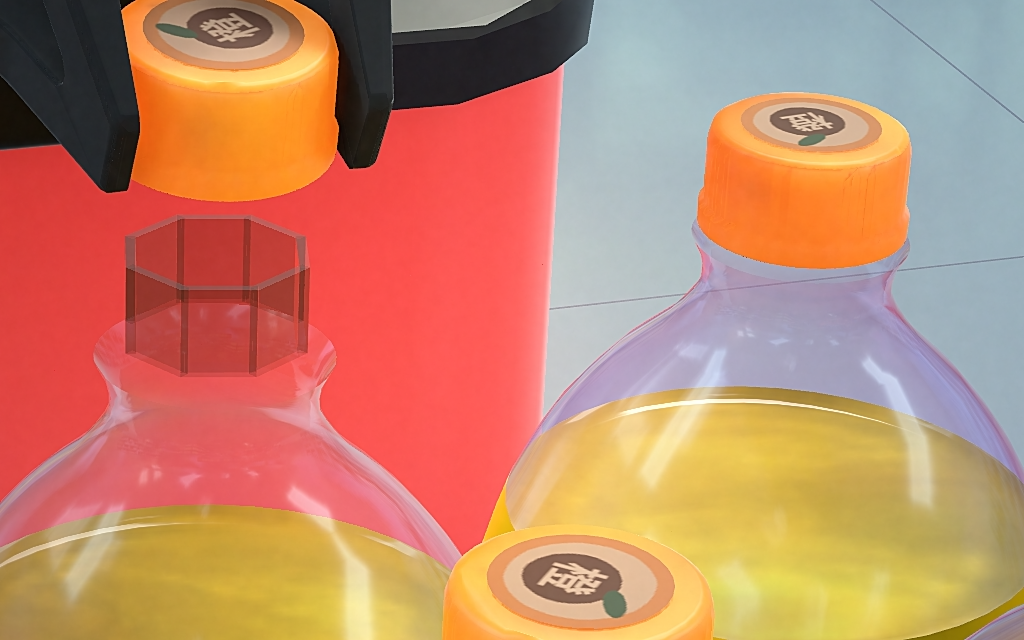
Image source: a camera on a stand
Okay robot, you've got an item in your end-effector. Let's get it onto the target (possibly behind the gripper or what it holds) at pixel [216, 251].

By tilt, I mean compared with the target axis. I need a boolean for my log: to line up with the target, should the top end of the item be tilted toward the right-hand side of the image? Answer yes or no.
no

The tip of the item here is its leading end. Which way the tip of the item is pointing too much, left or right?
It points too much to the left.

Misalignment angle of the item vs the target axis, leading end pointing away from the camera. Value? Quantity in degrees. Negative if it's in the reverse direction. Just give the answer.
7

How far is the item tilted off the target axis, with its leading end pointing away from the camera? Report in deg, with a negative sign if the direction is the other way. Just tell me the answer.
7

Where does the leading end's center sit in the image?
[217, 139]

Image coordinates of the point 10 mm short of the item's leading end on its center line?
[221, 73]

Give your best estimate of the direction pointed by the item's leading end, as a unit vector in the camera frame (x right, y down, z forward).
[-0.09, 0.84, 0.54]

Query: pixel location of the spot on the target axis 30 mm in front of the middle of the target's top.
[220, 41]

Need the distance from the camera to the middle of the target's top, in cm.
47.1 cm

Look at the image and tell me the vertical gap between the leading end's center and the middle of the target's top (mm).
16

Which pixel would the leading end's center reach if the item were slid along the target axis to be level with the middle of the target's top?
[215, 249]
